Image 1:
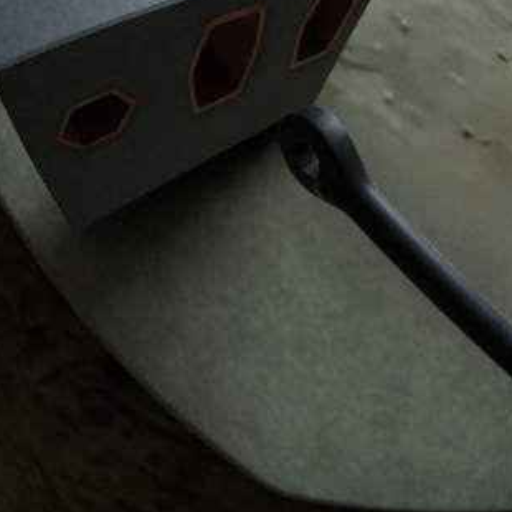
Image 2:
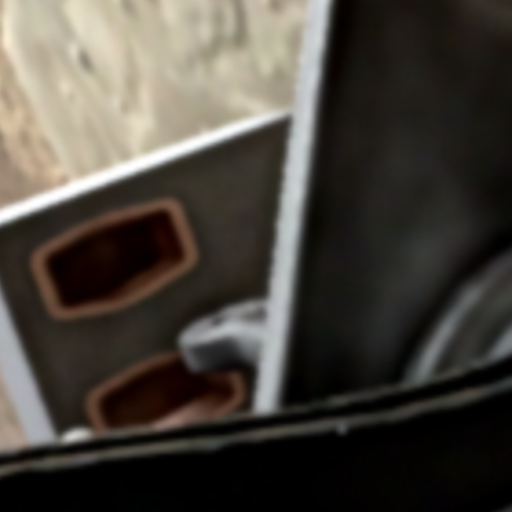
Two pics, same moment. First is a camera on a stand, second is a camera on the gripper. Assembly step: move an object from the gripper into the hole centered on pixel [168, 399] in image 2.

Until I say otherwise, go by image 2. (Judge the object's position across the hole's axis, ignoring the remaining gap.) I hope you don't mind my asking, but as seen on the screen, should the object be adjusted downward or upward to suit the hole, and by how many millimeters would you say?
Downward, 13.1 mm

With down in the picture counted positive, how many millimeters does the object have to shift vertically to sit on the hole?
13.1 mm

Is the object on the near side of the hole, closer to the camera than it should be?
No

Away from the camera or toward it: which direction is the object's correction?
Toward the camera.

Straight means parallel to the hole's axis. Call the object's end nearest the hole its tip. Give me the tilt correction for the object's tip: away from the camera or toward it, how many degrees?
Toward the camera, 3°
